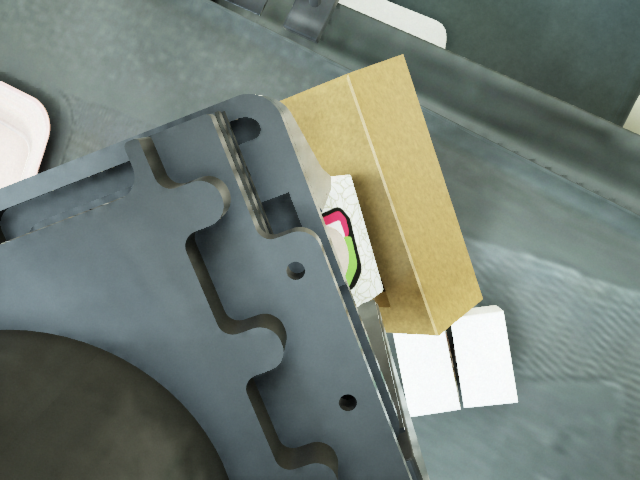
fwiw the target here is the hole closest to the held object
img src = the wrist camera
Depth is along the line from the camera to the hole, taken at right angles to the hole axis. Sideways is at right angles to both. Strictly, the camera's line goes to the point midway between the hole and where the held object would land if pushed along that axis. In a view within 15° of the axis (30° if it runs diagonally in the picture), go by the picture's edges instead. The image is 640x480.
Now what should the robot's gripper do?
Twist the held object 5° counterclockwise, as seen from its tail end. Shift the held object 5.3 mm down in the image and 7.5 mm away from the camera. Then push it straight in.
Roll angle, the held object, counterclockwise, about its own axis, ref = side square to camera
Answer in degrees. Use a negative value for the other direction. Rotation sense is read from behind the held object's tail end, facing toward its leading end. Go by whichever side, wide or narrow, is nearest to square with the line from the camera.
-20
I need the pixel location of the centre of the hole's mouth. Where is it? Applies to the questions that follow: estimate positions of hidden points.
(345, 252)
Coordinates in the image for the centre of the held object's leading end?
(342, 233)
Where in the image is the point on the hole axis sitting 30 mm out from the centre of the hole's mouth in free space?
(275, 294)
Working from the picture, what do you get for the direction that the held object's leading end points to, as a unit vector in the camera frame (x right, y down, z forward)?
[0.68, -0.39, 0.62]
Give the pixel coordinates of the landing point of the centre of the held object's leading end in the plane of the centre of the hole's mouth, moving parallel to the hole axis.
(349, 229)
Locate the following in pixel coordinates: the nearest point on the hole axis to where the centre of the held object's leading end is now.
(338, 256)
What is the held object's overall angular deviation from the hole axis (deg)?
1°
